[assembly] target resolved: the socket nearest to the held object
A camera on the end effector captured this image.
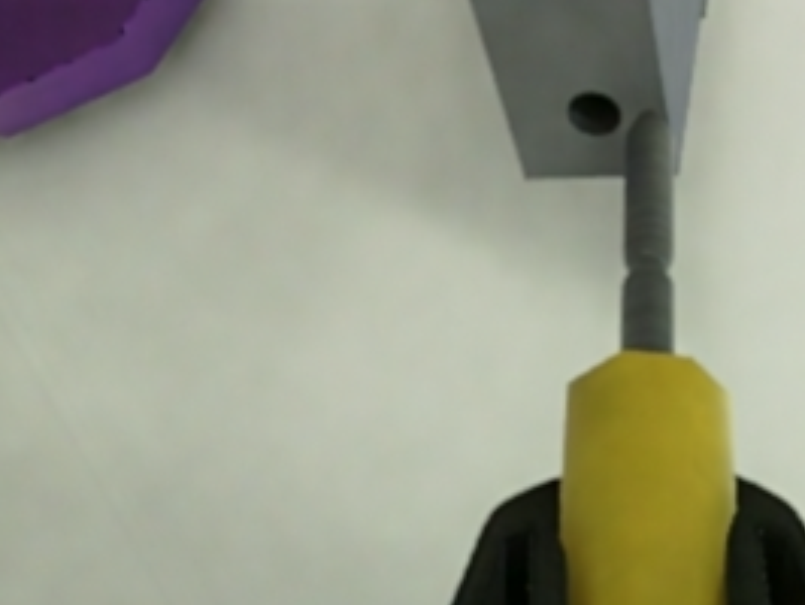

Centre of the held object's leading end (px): (649, 120)
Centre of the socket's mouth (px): (594, 114)
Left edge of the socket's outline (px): (567, 109)
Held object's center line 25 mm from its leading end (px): (647, 261)
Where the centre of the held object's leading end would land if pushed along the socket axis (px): (652, 102)
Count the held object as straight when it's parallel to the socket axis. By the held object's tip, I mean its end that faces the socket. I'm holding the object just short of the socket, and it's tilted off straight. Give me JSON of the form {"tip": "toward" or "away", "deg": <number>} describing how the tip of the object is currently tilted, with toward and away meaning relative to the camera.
{"tip": "away", "deg": 11}
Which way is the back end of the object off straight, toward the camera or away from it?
Toward the camera, by 11°.
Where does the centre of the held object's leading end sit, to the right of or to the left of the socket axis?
Right
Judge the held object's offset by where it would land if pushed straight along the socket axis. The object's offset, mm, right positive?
7 mm
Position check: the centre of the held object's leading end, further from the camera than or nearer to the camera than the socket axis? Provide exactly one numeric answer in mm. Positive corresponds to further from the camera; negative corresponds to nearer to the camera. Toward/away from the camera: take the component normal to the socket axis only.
-4
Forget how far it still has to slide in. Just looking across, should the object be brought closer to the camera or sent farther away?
farther away
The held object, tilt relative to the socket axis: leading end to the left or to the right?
Left
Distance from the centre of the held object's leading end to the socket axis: 8 mm
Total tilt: 12°
